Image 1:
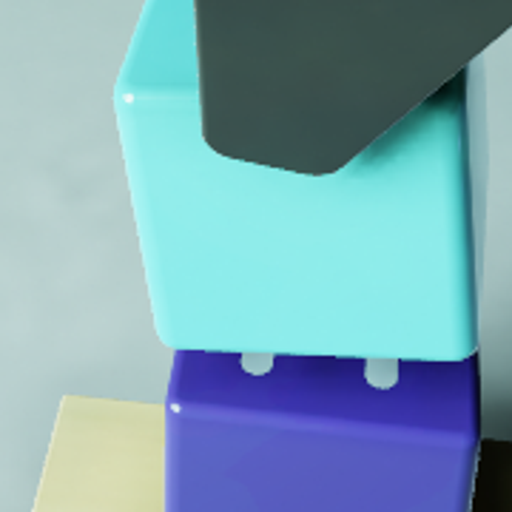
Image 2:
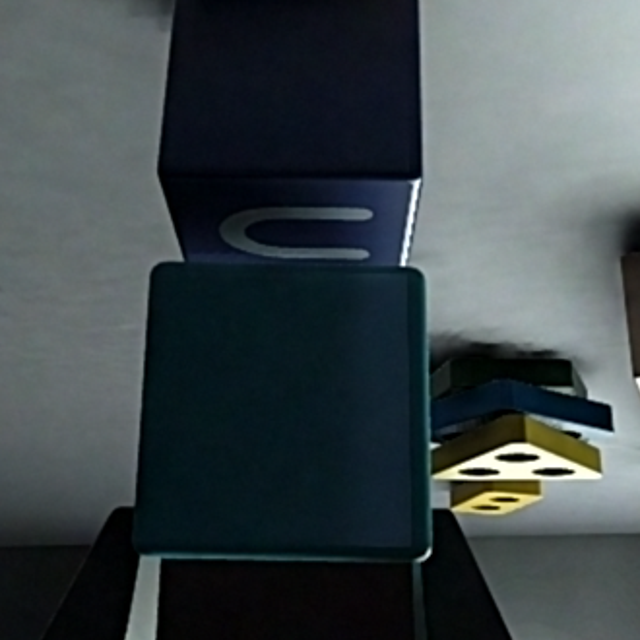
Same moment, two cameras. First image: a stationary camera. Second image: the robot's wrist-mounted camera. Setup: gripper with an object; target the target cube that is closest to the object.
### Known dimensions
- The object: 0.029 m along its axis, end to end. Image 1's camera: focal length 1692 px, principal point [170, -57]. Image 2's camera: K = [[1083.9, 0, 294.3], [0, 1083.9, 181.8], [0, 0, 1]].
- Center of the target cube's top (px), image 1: [330, 312]
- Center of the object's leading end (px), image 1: [331, 251]
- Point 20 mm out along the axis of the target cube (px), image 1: [342, 151]
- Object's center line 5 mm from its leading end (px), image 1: [326, 211]
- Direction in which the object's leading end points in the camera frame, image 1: [0.13, 0.85, 0.51]
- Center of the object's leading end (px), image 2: [286, 291]
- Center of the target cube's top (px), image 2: [292, 231]
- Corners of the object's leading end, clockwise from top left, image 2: [147, 256], [428, 262], [398, 319], [172, 314]
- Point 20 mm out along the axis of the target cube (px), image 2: [286, 396]
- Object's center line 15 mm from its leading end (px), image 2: [284, 422]
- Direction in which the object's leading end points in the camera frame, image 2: [0.02, -0.95, 0.32]
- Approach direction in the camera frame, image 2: [0.03, -0.89, 0.45]
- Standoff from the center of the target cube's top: 7 mm
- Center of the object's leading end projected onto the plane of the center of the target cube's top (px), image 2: [289, 232]
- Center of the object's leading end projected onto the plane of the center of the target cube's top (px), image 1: [327, 309]
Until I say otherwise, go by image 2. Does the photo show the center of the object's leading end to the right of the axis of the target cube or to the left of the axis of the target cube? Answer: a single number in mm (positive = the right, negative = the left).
0
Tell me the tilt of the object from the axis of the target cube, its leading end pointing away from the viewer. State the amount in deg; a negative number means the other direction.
-8
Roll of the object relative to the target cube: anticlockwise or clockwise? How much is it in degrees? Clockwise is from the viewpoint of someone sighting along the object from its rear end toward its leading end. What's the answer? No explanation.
3° clockwise
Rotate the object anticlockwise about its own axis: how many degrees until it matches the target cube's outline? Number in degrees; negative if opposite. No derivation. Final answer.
3
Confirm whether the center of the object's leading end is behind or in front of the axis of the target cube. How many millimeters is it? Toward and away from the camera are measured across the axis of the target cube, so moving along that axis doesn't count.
0 mm
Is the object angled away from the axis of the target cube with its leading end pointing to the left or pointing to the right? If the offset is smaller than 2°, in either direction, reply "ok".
ok
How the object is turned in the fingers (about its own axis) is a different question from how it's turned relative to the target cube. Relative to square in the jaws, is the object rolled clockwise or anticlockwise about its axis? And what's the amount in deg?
3° clockwise
